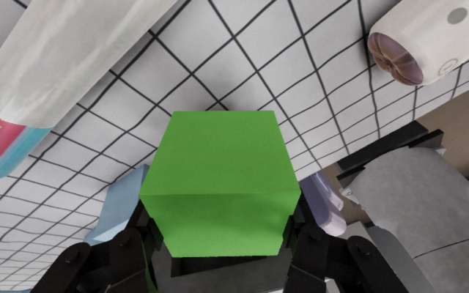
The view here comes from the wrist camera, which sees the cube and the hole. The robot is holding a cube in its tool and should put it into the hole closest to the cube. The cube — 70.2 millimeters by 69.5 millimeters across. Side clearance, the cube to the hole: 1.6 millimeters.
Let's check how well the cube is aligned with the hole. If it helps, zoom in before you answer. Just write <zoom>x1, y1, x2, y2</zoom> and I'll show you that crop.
<zoom>100, 63, 330, 293</zoom>
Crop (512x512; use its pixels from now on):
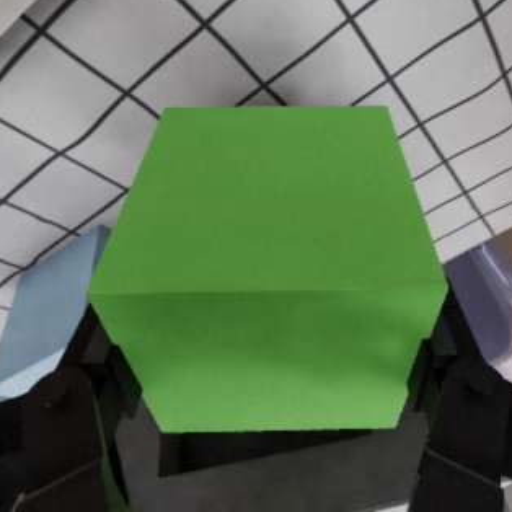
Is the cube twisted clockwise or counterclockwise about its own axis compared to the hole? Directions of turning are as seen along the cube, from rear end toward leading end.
Clockwise
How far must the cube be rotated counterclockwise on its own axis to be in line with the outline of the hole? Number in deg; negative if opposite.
9
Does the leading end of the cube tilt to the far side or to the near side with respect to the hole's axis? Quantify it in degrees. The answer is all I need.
Near side, 6 degrees
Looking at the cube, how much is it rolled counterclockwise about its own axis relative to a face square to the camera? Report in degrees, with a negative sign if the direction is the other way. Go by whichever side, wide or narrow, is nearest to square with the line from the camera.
-3
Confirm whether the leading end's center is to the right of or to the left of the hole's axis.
Right
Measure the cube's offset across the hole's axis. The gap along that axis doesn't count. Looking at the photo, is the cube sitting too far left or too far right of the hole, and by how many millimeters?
Too far right, 10.2 mm
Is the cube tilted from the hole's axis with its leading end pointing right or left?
Left
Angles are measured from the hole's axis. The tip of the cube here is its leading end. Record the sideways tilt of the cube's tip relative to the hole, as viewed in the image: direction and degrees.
Left, 2°
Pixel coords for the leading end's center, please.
(280, 326)
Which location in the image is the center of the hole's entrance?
(257, 351)
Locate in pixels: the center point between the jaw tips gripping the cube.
(276, 272)
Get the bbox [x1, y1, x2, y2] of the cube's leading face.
[161, 250, 396, 433]
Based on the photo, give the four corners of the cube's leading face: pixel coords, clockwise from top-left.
(198, 253), (365, 250), (396, 428), (161, 433)
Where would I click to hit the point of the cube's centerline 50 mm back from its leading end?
(276, 231)
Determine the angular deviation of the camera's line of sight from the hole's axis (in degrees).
23 degrees
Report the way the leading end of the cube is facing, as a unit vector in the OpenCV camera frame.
[0.00, 0.76, 0.65]
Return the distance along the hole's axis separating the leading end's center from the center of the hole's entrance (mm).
21.7 mm
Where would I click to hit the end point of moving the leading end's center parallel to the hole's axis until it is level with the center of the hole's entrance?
(283, 350)
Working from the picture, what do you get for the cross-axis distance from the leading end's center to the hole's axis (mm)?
10.4 mm
